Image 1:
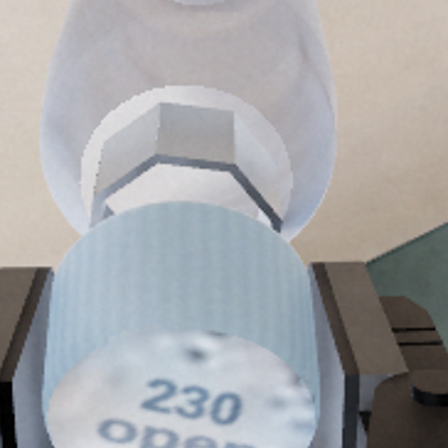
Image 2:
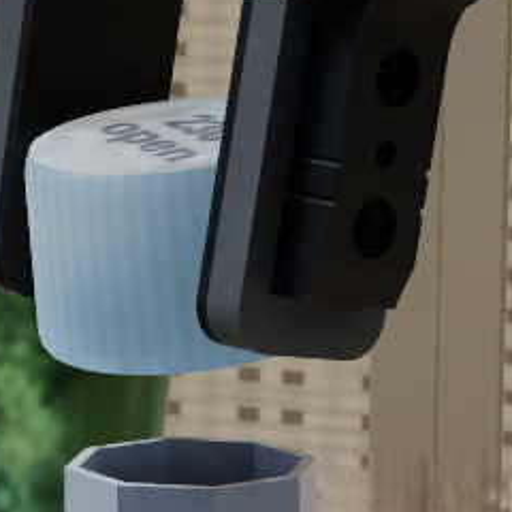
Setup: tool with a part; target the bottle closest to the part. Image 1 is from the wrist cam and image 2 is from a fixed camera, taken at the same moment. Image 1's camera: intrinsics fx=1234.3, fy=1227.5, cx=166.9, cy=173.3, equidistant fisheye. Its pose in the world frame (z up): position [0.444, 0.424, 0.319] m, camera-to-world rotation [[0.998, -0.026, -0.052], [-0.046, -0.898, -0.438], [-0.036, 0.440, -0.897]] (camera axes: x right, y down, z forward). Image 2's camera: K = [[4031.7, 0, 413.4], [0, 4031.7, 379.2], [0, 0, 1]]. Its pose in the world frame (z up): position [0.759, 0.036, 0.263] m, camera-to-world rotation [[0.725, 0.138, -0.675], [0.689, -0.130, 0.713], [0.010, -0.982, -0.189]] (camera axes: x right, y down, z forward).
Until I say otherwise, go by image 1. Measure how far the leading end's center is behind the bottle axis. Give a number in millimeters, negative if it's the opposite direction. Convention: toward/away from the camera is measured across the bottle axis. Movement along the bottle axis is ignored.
0.0
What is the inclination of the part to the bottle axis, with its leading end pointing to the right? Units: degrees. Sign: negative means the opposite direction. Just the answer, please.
-2
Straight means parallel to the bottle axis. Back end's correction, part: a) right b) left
b
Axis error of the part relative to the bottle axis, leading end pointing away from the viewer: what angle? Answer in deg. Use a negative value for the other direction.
-9
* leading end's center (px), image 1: [181, 300]
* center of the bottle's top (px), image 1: [182, 243]
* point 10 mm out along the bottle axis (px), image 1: [181, 279]
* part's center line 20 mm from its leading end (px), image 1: [181, 412]
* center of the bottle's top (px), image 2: [191, 462]
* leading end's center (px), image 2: [192, 327]
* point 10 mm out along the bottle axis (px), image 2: [191, 374]
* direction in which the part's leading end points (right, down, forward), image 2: [0.09, 0.95, 0.31]
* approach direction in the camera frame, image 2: [-0.01, 0.98, 0.19]
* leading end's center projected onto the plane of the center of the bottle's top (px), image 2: [192, 462]
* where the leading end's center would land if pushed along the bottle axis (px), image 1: [184, 243]
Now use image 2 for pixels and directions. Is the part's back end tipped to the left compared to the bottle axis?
yes
